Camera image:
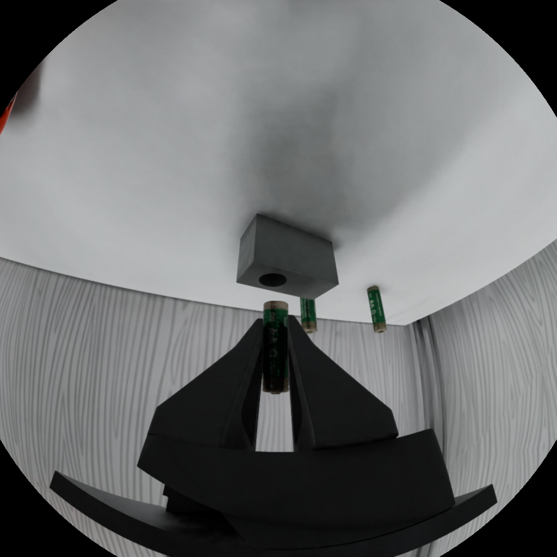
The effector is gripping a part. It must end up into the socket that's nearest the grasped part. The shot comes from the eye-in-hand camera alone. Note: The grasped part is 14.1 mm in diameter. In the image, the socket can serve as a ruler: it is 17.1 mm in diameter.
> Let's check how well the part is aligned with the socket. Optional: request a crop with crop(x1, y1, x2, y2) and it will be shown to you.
crop(190, 240, 350, 400)
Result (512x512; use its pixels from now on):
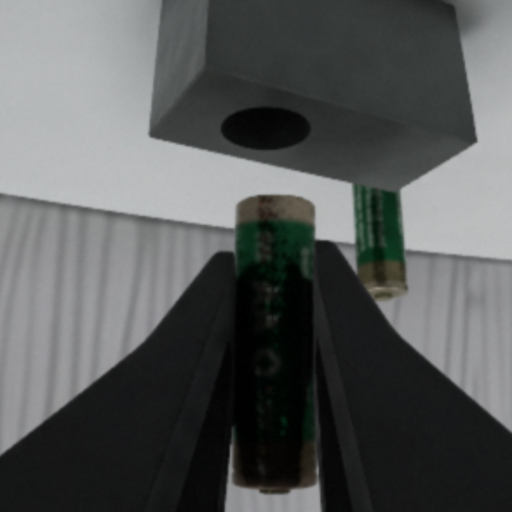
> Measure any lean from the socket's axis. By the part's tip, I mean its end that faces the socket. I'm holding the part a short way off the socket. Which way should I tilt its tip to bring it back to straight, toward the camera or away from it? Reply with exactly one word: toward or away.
away
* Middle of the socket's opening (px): (265,129)
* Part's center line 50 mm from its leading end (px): (274,491)
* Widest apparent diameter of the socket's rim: 90 px
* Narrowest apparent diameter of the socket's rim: 43 px
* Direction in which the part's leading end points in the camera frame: [0.00, -0.92, 0.39]
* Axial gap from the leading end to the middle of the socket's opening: 15.9 mm
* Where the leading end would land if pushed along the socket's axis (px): (274,124)
